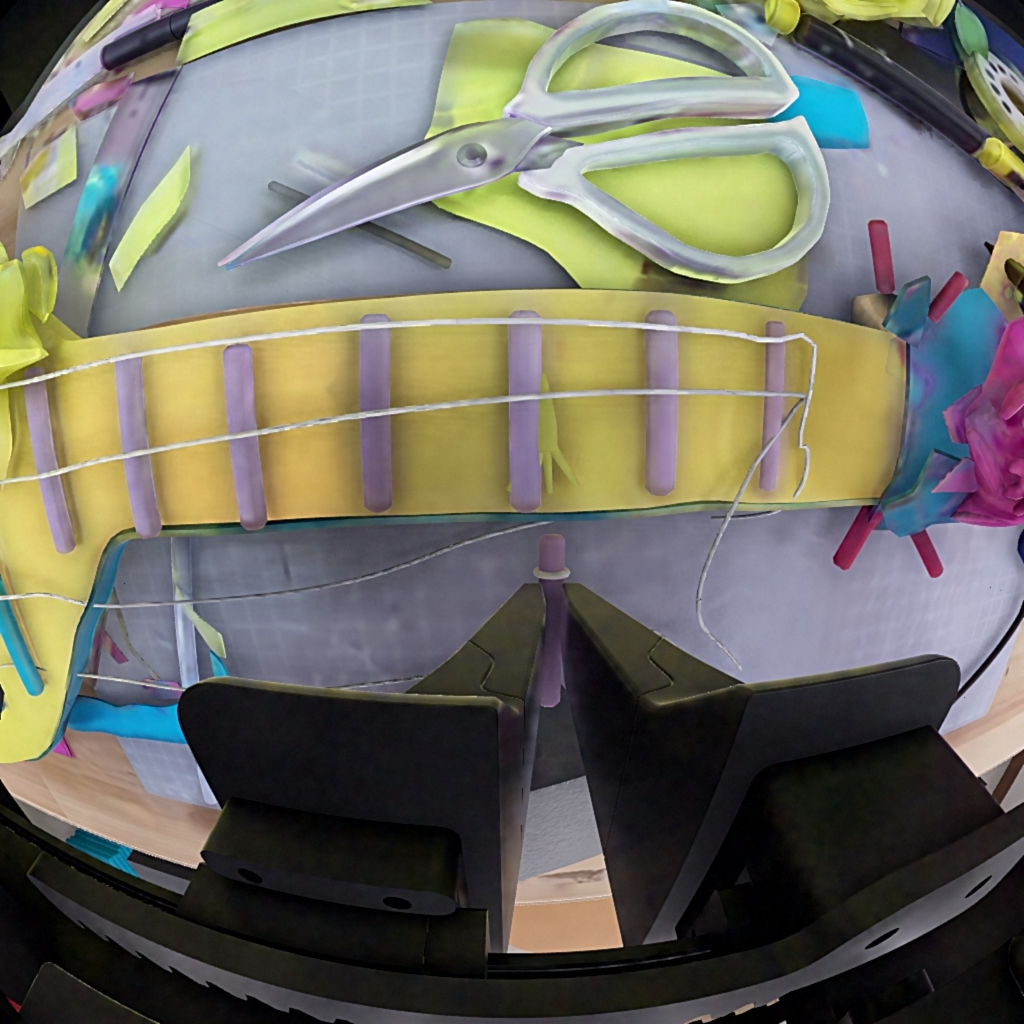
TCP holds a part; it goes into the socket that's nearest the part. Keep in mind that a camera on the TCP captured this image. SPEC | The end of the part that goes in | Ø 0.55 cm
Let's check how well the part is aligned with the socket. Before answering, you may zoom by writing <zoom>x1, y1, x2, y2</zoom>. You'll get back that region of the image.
<zoom>390, 570, 630, 810</zoom>
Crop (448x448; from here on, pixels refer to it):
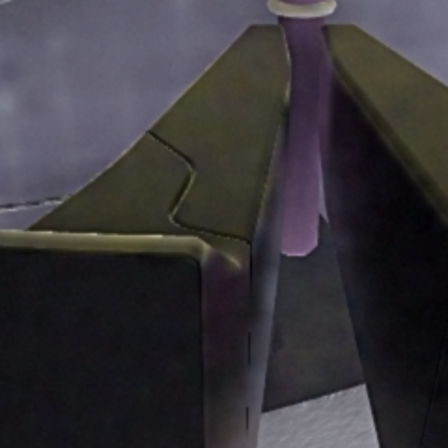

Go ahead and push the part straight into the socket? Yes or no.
No. Tilt the part's tail end 8° nearer to the camera, pivoting on its leading end. Shift the part 4.4 mm to the left and 2.6 mm further from the camera. Then slide it straight in.
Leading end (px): (294, 248)
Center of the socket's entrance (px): (257, 335)
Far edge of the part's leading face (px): (295, 237)
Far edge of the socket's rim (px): (258, 315)
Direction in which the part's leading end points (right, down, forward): [0.00, 0.99, 0.13]
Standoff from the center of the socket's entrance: 17.8 mm
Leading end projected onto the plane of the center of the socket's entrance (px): (288, 349)
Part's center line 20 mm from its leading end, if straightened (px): (301, 111)
